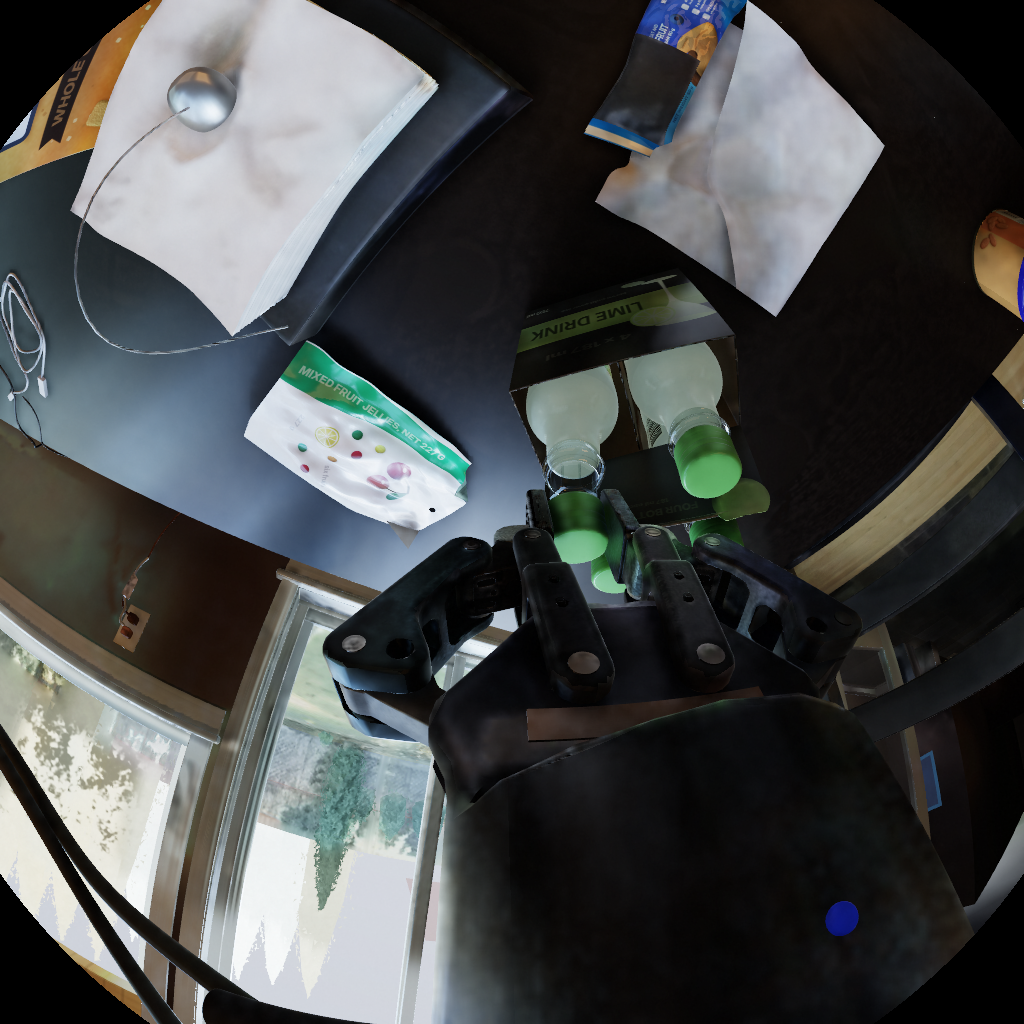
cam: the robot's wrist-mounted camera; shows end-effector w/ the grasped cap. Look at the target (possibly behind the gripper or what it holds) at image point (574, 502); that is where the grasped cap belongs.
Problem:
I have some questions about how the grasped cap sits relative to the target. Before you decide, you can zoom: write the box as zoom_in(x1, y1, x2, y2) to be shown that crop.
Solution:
zoom_in(500, 450, 610, 560)
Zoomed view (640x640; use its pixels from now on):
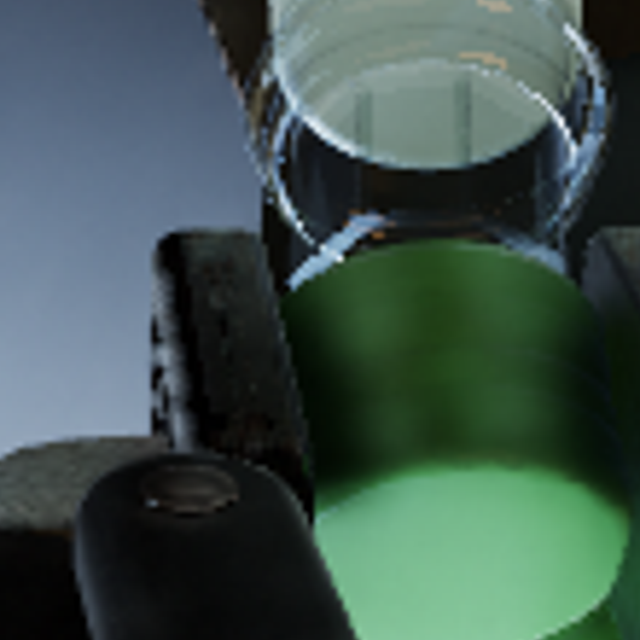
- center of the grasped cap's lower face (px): (423, 355)
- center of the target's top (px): (431, 308)
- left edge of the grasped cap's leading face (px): (239, 370)
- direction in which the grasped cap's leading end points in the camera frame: [-0.01, -0.79, 0.62]
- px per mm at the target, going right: 14.2
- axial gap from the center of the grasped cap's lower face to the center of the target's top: 4.5 mm
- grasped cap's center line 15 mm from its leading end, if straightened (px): (424, 524)
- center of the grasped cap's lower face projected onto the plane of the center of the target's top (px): (423, 308)

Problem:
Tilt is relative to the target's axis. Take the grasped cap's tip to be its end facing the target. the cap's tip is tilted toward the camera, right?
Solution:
yes

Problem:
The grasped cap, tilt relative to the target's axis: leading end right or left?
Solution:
left
